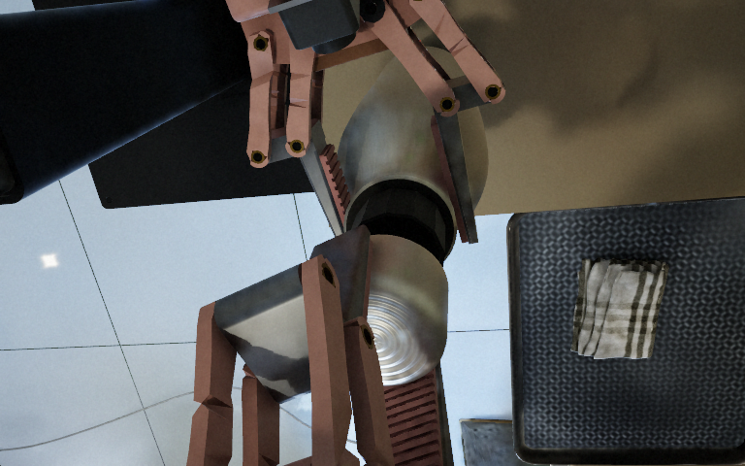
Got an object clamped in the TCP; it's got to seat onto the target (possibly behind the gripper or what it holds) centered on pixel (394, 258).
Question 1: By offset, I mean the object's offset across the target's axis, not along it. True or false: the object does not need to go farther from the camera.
True

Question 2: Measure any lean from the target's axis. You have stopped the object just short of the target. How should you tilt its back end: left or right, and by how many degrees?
Right, 2.8°

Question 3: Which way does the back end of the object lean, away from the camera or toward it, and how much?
Away from the camera, 8.6 degrees.

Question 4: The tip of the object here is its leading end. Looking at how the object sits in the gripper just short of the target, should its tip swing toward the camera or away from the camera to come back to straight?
Its tip should swing 8.6° away from the camera.

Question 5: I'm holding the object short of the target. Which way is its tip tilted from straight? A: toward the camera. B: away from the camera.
A
